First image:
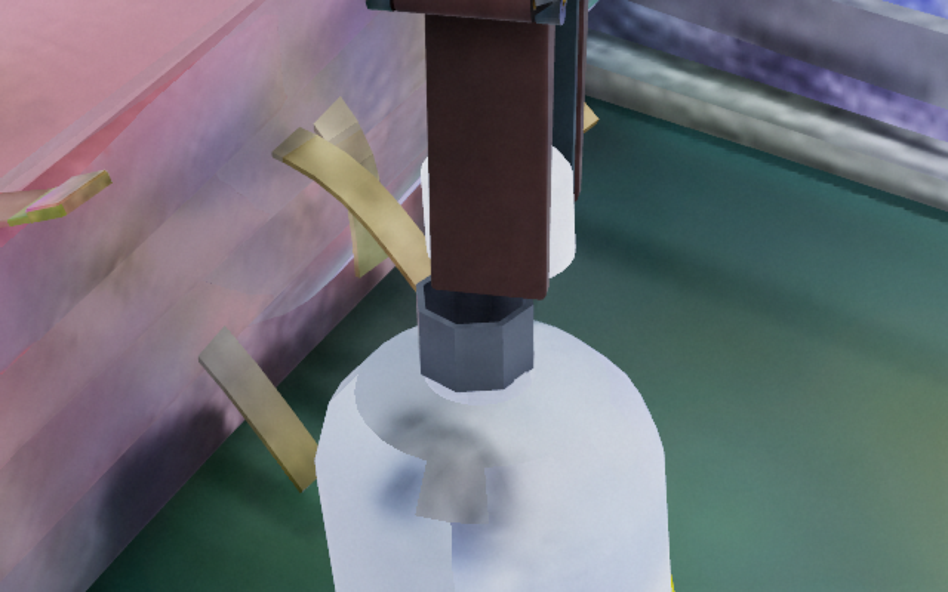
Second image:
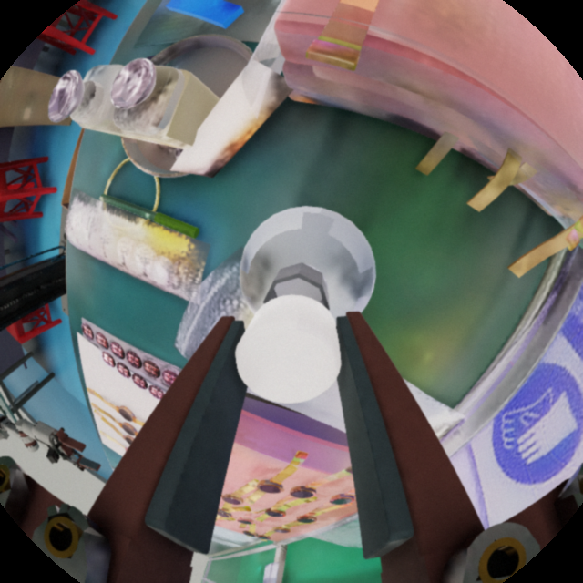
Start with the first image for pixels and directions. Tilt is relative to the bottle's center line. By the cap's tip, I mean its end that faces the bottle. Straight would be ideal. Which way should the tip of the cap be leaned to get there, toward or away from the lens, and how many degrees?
Away from the lens, 3°
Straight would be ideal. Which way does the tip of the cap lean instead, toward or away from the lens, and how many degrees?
Toward the lens, 3°
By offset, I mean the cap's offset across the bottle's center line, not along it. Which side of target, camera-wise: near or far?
Near.
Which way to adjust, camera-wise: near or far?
Far.
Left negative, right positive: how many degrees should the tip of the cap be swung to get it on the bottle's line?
2°
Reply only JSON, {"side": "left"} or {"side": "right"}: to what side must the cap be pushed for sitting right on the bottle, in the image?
{"side": "left"}
